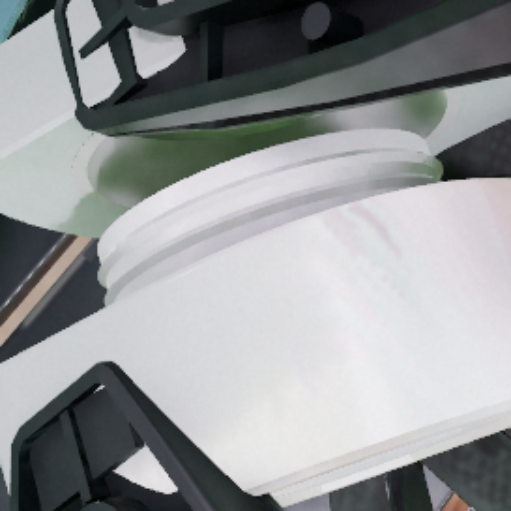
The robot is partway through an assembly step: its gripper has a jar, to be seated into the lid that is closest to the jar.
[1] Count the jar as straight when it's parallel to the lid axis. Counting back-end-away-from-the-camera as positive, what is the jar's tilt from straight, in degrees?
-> 2.8 degrees

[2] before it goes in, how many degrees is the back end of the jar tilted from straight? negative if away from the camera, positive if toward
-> -2.8°

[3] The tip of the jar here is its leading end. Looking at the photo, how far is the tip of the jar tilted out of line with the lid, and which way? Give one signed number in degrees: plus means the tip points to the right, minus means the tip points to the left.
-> -5.7°

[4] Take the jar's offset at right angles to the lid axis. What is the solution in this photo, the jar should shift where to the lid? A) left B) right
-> B

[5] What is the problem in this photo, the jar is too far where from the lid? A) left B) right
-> A

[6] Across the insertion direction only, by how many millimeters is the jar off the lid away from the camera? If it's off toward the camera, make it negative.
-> +1.8 mm
